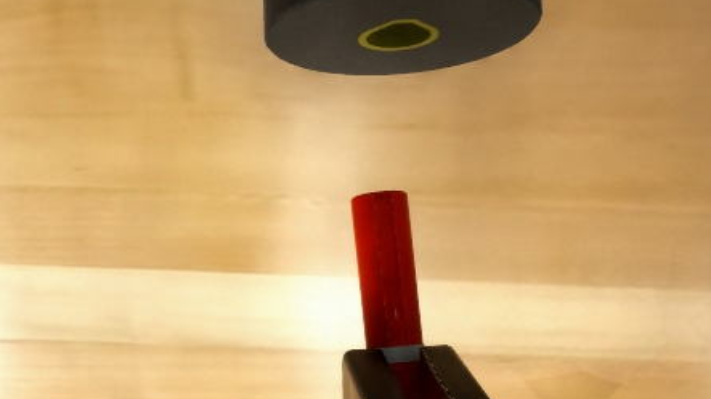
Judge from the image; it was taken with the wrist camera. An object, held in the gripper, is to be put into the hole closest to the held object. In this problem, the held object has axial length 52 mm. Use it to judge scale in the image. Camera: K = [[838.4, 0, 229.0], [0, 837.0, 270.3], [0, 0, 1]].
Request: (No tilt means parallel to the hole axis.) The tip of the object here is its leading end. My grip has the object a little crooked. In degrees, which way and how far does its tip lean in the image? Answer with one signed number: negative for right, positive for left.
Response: 4°

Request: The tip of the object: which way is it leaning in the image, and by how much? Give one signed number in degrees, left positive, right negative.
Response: 4°

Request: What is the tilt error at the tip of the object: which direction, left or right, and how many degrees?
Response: Left, 4°

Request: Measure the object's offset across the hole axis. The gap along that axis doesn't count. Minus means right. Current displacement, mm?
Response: 4.9 mm

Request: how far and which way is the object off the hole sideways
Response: 4.9 mm left
